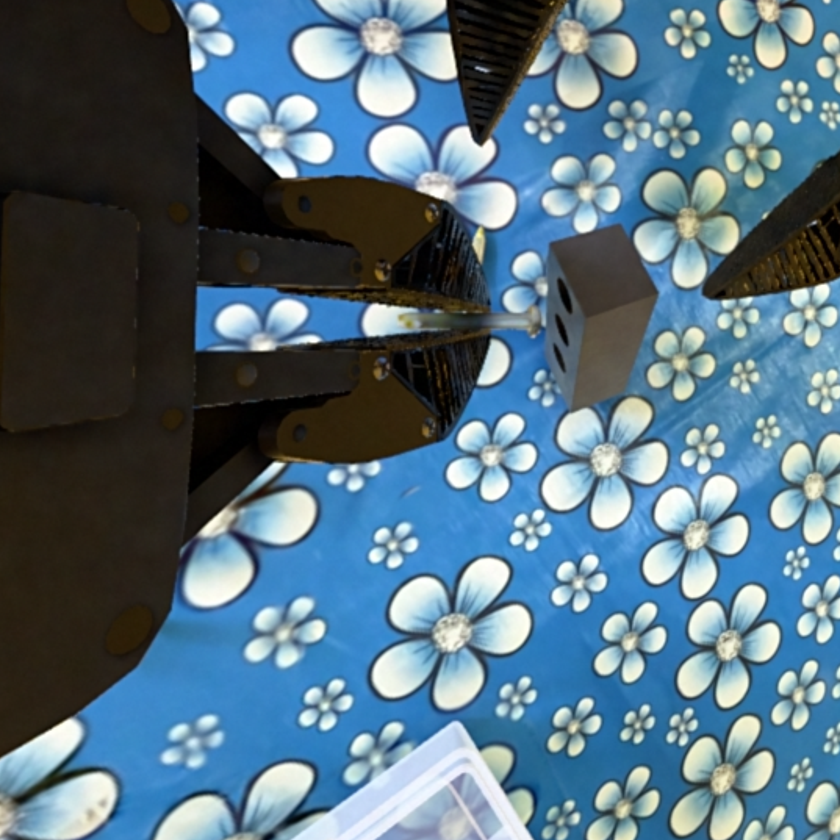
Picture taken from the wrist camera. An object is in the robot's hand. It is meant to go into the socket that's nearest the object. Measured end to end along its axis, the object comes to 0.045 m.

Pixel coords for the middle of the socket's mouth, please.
(561, 330)
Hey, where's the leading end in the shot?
(539, 320)
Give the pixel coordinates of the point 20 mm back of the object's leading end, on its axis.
(481, 320)
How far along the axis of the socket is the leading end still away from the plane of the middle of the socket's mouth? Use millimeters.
6 mm
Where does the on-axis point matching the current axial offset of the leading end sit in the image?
(545, 335)
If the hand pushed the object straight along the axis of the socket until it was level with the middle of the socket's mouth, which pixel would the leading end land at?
(556, 315)
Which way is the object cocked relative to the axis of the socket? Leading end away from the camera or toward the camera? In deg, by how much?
away, 6.7 degrees
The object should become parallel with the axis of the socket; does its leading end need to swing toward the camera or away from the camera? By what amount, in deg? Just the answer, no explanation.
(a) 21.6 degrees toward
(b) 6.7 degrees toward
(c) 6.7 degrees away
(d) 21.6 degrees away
b
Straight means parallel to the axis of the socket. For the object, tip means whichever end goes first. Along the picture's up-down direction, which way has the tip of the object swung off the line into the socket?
Downward
